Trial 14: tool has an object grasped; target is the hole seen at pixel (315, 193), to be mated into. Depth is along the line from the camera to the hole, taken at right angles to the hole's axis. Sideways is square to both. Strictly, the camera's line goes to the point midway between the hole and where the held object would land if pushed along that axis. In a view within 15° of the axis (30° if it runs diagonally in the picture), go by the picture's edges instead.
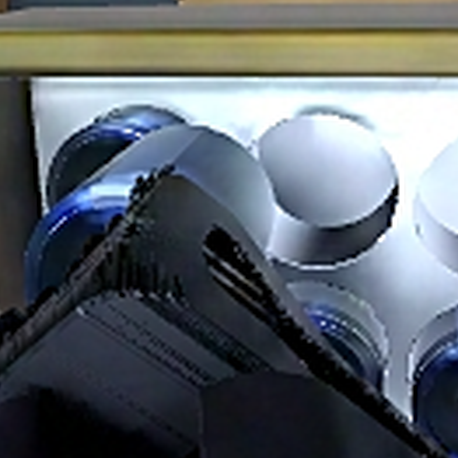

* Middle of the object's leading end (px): (189, 208)
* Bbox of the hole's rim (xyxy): [237, 115, 399, 267]
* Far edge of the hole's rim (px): (275, 257)
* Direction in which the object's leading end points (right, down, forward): [0.30, -0.37, 0.88]
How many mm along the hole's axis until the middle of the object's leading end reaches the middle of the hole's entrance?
Unclear at this size: about 27 to 50 mm. A closer look would settle it.
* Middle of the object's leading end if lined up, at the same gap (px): (299, 235)
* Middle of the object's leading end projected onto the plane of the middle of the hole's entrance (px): (219, 171)
